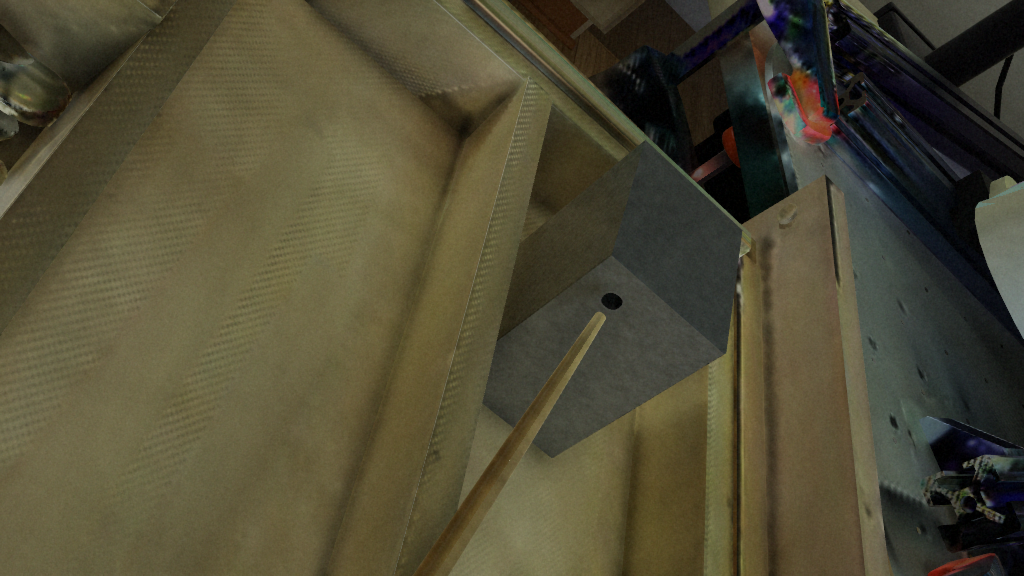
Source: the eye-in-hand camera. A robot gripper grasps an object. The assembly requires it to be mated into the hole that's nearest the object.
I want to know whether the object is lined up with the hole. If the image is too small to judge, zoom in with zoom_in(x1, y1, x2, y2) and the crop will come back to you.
zoom_in(490, 240, 640, 390)
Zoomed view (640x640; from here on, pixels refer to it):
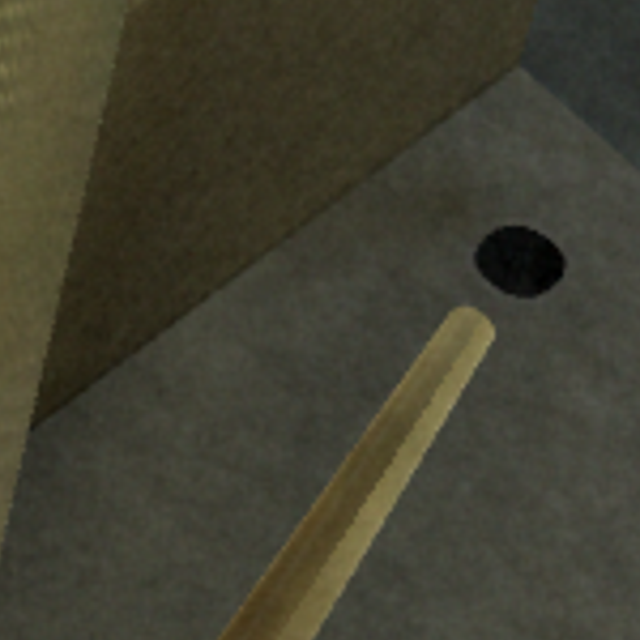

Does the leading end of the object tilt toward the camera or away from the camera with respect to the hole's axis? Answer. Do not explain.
toward

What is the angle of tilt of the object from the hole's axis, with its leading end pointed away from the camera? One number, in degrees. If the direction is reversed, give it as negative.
-4.0

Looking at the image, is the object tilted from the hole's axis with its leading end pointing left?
no

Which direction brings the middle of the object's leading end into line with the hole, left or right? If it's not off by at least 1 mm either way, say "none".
right

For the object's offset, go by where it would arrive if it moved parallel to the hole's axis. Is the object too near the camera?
Yes

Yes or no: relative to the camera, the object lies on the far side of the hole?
No
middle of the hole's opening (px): (520, 261)
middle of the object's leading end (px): (471, 326)
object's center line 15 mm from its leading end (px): (362, 492)
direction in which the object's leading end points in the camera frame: [0.46, -0.59, 0.67]
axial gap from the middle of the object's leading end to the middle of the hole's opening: 11 mm
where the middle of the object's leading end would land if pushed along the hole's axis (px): (504, 210)
